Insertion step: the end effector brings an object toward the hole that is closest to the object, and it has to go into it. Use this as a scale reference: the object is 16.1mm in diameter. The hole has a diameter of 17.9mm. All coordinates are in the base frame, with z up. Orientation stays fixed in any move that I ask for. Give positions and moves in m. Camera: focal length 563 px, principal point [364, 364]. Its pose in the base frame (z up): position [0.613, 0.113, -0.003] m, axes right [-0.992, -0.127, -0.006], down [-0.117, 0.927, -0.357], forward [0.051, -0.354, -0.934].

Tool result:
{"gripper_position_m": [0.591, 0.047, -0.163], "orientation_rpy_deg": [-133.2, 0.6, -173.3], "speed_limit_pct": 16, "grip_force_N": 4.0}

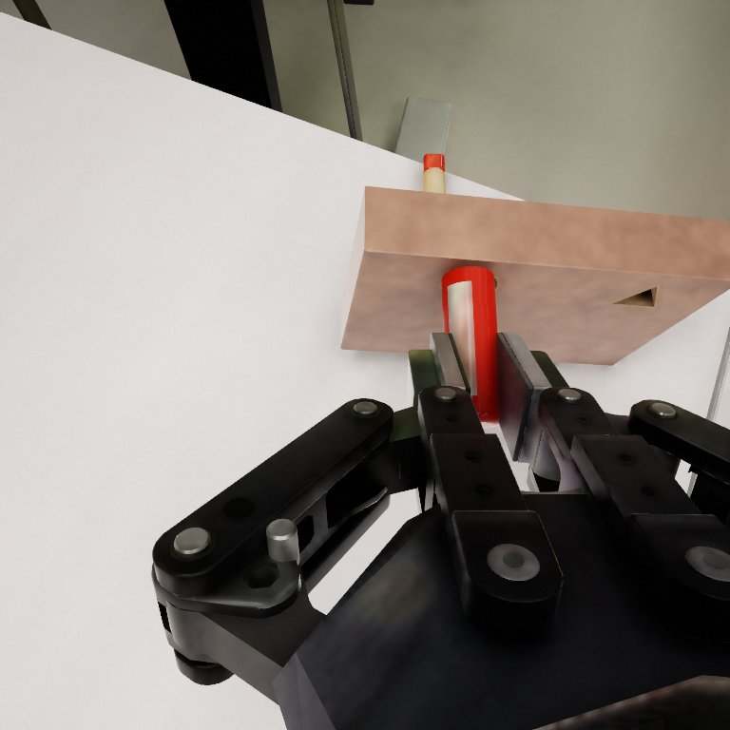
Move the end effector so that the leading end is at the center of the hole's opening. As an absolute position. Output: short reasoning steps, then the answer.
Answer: Now at [0.591, 0.047, -0.163]
Move by [-0.002, -0.002, -0.008]
x: 0.591 - 0.002 = 0.589
y: 0.047 - 0.002 = 0.045
z: -0.163 - 0.008 = -0.171
Answer: [0.589, 0.045, -0.171]
